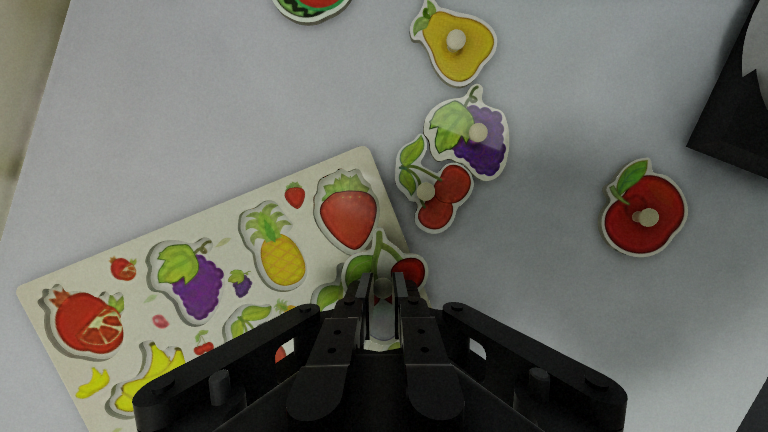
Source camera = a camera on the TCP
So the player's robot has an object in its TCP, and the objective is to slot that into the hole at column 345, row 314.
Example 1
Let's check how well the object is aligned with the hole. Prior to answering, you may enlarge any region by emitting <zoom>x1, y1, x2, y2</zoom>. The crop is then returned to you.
<zoom>280, 130, 550, 400</zoom>
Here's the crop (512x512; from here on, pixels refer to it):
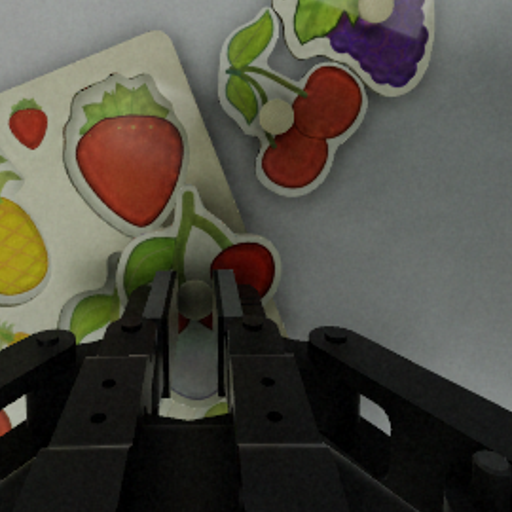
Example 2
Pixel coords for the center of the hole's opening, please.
[123, 349]
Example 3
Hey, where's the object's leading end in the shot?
[191, 296]
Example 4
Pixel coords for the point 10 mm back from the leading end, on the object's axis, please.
[190, 307]
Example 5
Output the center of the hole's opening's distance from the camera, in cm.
20.6 cm
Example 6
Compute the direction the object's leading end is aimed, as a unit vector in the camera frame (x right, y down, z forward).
[0.01, -0.07, 1.00]
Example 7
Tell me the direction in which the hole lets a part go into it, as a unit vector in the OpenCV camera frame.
[0.02, -0.08, 1.00]
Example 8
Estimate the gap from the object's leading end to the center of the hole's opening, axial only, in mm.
21.8 mm
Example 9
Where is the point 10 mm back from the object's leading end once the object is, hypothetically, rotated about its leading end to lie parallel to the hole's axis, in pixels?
[190, 307]
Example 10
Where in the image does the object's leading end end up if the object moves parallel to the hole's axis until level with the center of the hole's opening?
[193, 276]
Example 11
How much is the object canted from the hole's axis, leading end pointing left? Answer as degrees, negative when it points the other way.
0.2
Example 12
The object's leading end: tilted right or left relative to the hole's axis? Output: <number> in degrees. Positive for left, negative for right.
0.2
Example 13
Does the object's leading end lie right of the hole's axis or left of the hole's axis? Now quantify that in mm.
Right, 19.7 mm
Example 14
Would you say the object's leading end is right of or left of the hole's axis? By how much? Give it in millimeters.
Right, 19.7 mm
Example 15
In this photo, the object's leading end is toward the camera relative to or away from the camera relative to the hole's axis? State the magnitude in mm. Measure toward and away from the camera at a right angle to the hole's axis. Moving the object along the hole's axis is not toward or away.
Toward, 36.1 mm
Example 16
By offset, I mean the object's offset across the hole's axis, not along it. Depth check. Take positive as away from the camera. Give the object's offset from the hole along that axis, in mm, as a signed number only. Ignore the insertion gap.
-36.1
